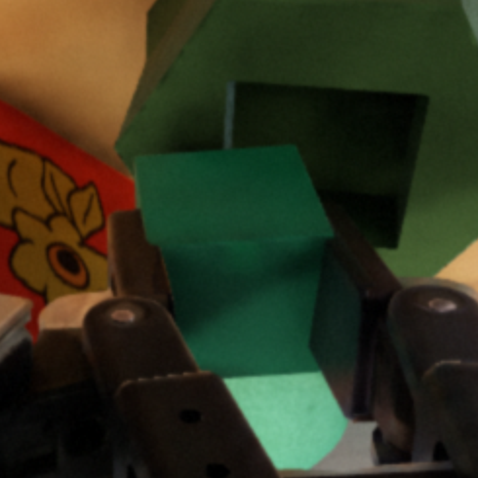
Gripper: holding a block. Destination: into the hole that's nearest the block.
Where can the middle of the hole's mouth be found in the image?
(315, 168)
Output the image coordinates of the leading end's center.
(213, 216)
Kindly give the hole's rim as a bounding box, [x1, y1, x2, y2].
[218, 80, 430, 249]
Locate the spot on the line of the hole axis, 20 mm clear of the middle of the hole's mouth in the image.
(309, 234)
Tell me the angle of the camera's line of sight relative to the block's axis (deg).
35 deg
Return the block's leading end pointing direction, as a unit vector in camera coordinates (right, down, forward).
[-0.02, -0.58, 0.82]
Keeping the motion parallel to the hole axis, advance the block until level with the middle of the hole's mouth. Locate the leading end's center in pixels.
(219, 188)
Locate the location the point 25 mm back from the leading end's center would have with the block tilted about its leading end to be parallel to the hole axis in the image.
(193, 305)
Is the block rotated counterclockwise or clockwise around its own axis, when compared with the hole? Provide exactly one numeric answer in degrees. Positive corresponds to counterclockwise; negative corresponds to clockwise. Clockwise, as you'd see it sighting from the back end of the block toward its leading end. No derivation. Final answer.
1
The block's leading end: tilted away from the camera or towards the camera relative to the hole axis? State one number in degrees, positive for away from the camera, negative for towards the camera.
5
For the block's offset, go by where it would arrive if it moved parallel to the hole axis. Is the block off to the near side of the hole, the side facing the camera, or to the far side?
far
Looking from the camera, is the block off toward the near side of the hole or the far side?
Far side
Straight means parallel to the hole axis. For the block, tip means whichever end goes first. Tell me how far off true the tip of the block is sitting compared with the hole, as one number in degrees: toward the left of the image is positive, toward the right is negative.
15°
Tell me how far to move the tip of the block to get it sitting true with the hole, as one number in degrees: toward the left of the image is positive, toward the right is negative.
-15°
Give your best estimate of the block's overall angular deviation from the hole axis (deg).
16 deg
